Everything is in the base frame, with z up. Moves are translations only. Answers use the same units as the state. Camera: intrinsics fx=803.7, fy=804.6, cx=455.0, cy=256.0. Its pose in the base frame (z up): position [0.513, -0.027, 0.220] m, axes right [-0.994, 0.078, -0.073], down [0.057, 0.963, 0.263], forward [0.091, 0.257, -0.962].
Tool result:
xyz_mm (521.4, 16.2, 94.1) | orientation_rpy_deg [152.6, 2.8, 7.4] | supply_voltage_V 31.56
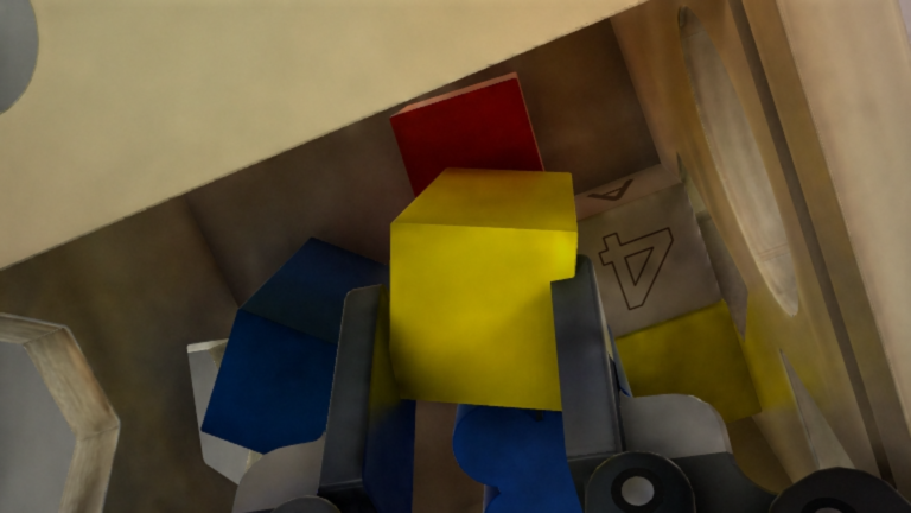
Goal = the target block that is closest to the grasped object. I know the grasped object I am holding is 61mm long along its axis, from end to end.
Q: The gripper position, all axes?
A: (521.4, 16.2, 94.1)
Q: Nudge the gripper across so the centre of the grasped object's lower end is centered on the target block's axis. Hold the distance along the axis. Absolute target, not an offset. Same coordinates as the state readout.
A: (524.6, 13.1, 94.1)
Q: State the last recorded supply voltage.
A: 31.56 V
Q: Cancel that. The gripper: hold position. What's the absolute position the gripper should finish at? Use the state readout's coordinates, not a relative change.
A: (521.4, 16.2, 94.1)
